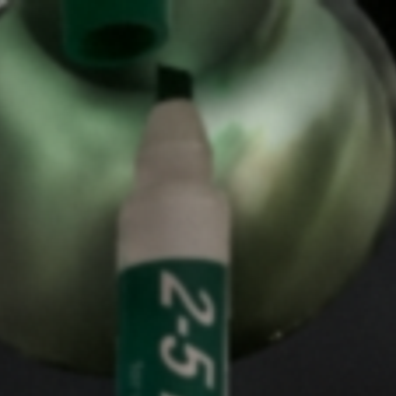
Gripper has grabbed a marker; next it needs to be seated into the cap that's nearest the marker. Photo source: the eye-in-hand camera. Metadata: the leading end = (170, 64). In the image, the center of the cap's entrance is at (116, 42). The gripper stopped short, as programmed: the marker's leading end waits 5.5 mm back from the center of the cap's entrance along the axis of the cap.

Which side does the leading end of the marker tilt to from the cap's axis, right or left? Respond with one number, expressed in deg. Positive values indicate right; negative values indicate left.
3
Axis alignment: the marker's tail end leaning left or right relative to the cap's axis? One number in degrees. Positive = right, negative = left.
-3
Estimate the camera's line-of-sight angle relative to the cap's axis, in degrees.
66°
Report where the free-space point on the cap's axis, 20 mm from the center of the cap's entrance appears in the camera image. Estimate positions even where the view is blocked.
(122, 177)
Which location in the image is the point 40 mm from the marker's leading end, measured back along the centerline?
(168, 335)
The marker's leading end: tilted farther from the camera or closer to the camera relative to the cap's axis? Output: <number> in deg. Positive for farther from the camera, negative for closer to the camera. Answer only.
1
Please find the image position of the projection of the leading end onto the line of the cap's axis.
(118, 80)
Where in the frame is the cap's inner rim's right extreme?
(157, 36)
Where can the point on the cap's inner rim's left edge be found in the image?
(76, 48)
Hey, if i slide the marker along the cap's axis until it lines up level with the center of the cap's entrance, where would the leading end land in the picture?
(169, 25)
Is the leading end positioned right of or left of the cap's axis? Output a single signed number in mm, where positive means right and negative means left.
8
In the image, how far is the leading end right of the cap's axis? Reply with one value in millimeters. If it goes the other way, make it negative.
8
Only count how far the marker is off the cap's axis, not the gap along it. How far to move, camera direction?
3 mm away from the camera.
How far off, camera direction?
3 mm too close to the camera.
